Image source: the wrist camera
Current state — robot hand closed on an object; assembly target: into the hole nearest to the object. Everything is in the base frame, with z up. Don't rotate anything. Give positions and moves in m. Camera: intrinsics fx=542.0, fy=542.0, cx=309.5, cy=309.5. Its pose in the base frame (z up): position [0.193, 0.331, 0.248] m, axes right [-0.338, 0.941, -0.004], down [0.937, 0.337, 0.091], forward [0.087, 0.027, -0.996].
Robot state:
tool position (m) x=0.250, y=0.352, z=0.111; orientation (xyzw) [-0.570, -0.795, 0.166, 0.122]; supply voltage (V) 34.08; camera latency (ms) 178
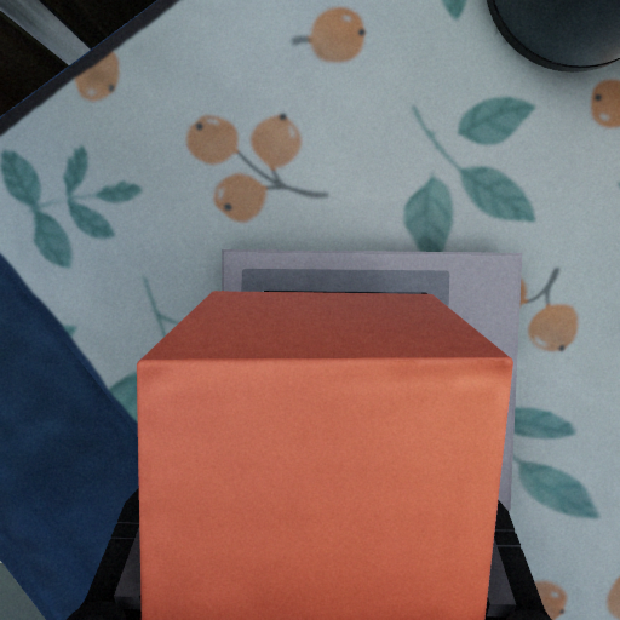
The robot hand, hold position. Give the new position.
x=0.250, y=0.352, z=0.111

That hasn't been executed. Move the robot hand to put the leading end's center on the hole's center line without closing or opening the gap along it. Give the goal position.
x=0.251, y=0.363, z=0.111
